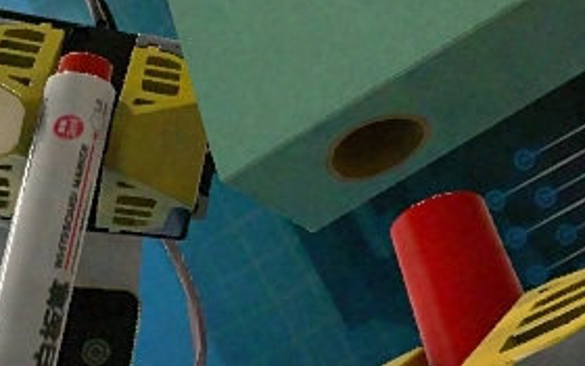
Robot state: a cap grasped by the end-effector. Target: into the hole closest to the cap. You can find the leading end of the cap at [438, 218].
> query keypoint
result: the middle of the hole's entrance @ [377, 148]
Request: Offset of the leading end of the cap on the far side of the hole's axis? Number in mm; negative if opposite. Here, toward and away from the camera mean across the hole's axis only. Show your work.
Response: Leading end at [438, 218], hole at [377, 148]
Gap along the axis ≈ 21.3 mm
Pushed straight in, it lands at [390, 112]
Its miss has a component of 27.2 px towards the camera
Scale that way ≈ 3.01 px/mm
Offset = 27.2 / 3.01 = 9.0 mm
Answer: -9.0

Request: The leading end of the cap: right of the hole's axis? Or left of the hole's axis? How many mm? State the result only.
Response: right, 4.5 mm

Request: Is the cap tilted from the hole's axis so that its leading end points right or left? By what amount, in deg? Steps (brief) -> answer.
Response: Leading end at [438, 218]
20 mm back along its center line: [480, 339]
If it were straight, that would be at [490, 335]
The difference has a component of 10.5 px left
At about 7.05 px/mm, that's 10.5 / 7.05 = 1.5 mm
Its rear end leans asin(1.5 / 20) = 4° that way, so its leading end points right
Answer: right, 4°
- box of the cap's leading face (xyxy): [390, 190, 484, 243]
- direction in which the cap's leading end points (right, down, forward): [-0.33, -0.75, 0.57]
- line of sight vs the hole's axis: 59°
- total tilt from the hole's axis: 4°
